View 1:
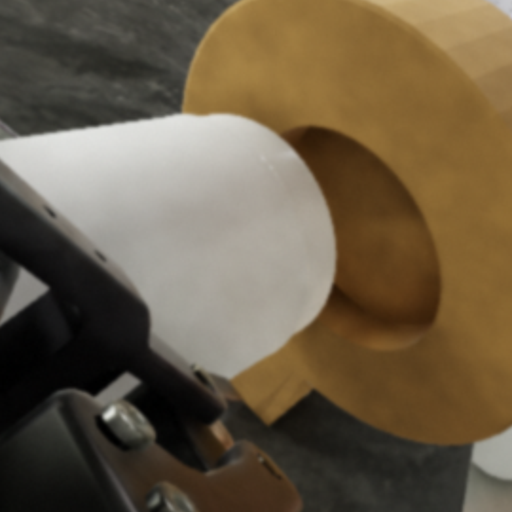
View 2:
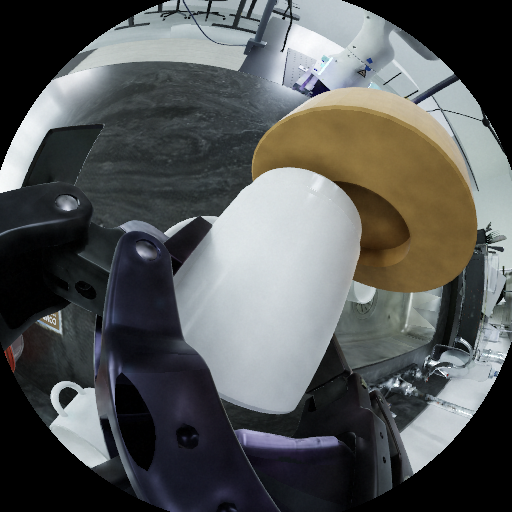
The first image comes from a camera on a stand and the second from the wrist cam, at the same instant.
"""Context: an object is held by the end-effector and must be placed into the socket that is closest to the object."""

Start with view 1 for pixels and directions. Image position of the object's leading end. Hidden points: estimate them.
[247, 228]
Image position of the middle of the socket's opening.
[340, 245]
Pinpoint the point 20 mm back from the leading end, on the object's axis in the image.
[192, 248]
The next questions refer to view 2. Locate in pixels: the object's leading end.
[302, 218]
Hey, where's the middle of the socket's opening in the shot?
[351, 231]
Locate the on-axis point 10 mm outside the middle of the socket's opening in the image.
[345, 244]
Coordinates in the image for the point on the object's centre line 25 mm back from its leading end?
[284, 252]
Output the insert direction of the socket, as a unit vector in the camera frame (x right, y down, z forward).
[0.57, -0.80, 0.22]
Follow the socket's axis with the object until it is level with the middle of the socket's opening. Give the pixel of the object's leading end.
[310, 207]
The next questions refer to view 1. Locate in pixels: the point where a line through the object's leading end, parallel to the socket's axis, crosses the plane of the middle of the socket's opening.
[272, 215]
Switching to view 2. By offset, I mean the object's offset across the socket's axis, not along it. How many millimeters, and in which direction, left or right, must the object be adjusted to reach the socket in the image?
28.0 mm, right
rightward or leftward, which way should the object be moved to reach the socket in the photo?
rightward
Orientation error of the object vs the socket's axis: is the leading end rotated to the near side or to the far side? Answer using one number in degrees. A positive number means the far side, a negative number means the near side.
10
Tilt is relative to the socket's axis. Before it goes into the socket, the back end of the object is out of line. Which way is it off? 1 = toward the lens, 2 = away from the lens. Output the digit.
1
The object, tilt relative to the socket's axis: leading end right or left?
Left
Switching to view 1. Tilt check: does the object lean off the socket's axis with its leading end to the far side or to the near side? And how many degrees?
11° to the far side
